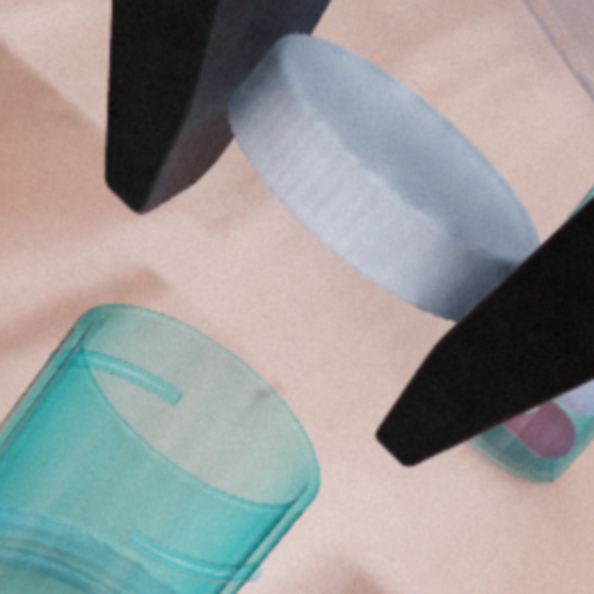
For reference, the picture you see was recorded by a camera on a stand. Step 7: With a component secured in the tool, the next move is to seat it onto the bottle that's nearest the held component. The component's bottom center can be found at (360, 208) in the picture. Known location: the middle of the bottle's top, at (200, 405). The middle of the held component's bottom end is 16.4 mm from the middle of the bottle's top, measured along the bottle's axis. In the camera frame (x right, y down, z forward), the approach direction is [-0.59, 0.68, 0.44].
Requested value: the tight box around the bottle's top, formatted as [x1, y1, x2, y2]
[75, 302, 322, 511]
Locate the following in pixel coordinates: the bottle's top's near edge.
(158, 458)
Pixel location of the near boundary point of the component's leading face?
(327, 250)
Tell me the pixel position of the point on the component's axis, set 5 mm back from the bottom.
(400, 161)
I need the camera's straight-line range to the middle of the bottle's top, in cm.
24.0 cm
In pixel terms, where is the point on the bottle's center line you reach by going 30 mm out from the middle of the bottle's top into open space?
(428, 113)
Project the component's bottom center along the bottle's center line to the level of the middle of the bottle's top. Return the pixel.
(242, 358)
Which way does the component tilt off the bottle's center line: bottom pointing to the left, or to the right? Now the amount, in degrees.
Left, 2°
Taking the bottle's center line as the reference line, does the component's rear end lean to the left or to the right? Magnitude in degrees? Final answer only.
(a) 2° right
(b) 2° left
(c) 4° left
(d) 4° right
a
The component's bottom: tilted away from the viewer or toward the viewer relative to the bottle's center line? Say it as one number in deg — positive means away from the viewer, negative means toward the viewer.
-4
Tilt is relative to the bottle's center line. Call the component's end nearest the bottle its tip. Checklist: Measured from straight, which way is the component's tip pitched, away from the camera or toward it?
The tip is pitched 4° toward the camera.
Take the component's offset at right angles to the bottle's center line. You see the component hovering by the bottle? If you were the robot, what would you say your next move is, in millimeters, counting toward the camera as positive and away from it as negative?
+12 mm
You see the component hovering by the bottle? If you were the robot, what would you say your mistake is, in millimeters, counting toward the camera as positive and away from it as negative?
-12 mm
